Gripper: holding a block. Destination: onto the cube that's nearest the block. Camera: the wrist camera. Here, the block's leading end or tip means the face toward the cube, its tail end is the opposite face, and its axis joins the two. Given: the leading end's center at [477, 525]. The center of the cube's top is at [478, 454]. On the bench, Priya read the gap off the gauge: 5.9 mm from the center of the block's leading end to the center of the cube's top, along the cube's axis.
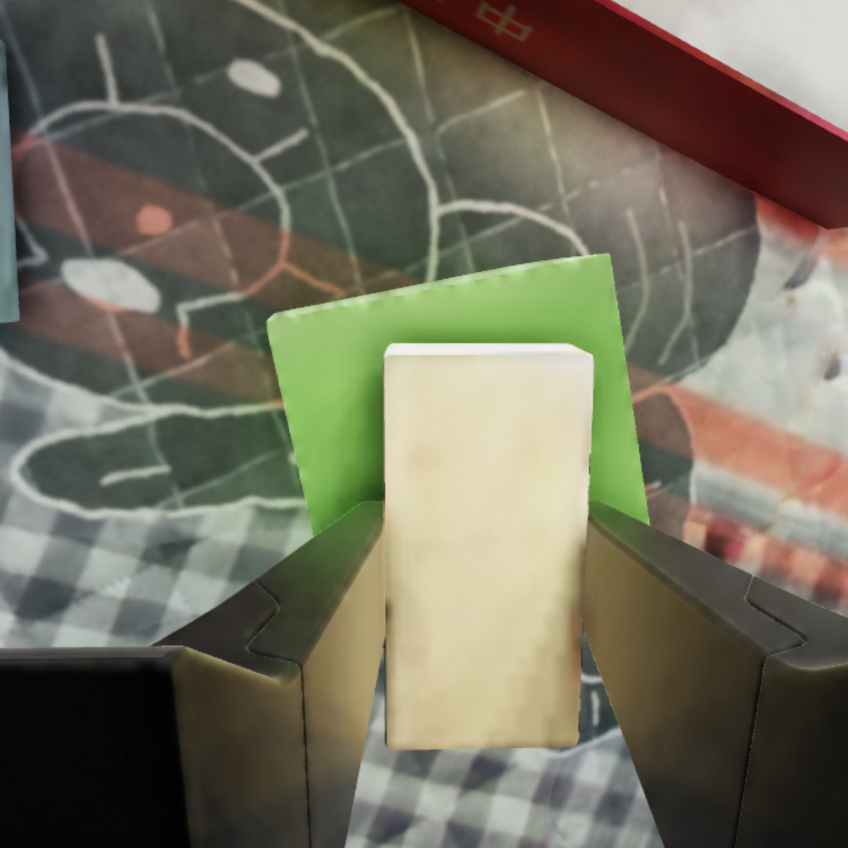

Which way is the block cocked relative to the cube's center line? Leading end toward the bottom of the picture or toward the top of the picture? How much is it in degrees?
2 degrees up

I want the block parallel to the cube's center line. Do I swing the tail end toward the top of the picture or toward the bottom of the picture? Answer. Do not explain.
Up

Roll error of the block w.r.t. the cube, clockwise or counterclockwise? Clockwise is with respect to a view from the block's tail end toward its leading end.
Clockwise

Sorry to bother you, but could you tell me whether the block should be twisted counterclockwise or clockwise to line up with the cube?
Counterclockwise

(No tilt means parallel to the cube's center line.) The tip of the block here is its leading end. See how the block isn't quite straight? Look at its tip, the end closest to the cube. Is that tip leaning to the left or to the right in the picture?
Right

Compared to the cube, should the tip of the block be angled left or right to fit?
Left.

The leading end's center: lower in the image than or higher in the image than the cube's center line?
Lower

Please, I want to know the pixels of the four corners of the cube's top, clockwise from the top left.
[262, 318], [612, 251], [658, 568], [340, 664]

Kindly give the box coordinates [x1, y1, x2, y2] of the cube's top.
[262, 251, 658, 664]

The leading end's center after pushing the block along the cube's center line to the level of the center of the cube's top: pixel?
[468, 514]

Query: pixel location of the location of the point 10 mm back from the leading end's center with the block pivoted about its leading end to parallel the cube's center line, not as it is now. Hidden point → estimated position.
[496, 547]
